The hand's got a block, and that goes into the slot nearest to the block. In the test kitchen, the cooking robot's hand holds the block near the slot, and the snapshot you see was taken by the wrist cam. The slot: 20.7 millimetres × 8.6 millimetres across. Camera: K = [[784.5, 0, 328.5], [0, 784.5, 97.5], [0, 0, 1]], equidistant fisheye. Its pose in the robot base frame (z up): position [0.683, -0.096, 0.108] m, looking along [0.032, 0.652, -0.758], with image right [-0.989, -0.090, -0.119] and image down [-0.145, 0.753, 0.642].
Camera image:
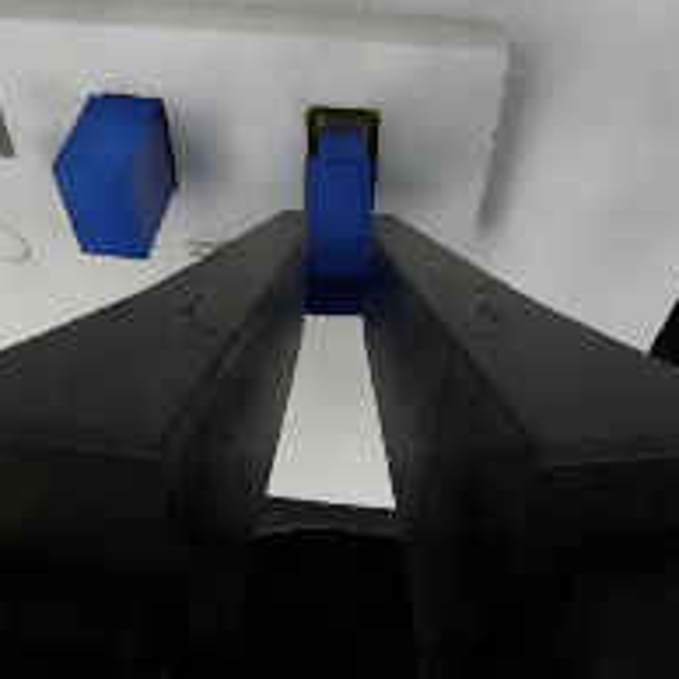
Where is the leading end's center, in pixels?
[338, 170]
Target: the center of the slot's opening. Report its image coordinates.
[342, 161]
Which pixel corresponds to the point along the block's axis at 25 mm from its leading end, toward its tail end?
[335, 288]
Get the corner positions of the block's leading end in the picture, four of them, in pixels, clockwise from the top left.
[318, 127], [360, 128], [356, 210], [318, 209]
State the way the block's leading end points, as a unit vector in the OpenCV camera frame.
[0.02, -0.61, 0.79]
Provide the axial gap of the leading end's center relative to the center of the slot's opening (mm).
2 mm
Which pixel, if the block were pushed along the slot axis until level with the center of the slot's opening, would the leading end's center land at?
[339, 160]
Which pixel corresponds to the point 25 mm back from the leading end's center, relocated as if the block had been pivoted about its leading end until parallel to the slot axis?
[319, 292]
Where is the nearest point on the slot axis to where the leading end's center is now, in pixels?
[340, 171]
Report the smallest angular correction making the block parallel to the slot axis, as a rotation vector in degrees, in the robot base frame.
[-3, 5, 0]
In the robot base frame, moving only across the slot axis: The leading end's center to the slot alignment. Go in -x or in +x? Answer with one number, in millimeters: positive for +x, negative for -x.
0
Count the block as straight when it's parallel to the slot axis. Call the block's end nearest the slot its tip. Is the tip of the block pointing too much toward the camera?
No
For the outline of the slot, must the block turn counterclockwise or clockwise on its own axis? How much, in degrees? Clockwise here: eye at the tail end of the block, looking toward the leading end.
0 deg
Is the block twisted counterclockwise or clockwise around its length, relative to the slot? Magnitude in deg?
0 deg
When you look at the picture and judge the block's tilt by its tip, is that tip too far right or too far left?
The tip is too far left.
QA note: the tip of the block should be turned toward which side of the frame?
Right
